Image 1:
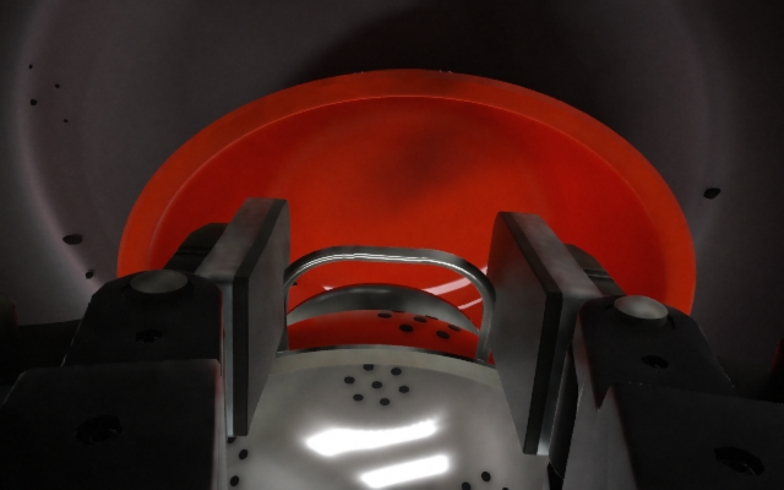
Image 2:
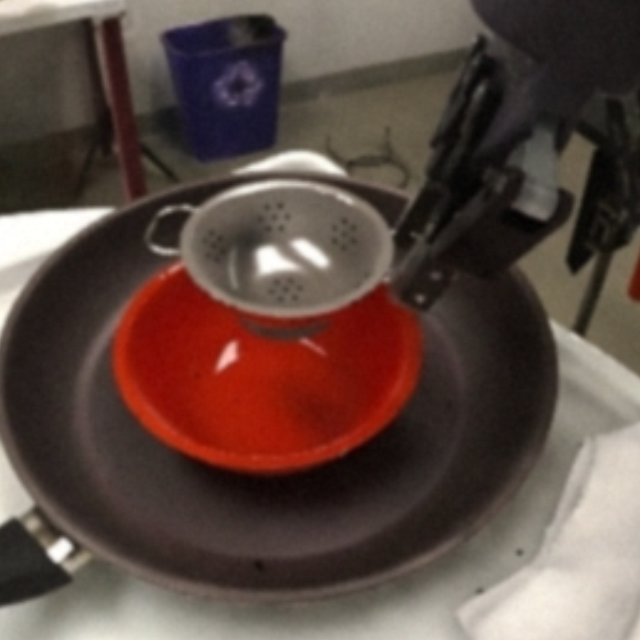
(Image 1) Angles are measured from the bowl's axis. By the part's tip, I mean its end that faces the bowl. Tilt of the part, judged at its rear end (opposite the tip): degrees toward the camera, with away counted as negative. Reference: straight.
2°
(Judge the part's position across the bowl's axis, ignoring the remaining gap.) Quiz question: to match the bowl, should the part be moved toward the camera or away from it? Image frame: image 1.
Away from it
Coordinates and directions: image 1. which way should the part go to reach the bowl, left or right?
right
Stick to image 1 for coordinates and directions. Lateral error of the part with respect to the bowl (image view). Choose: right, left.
Left
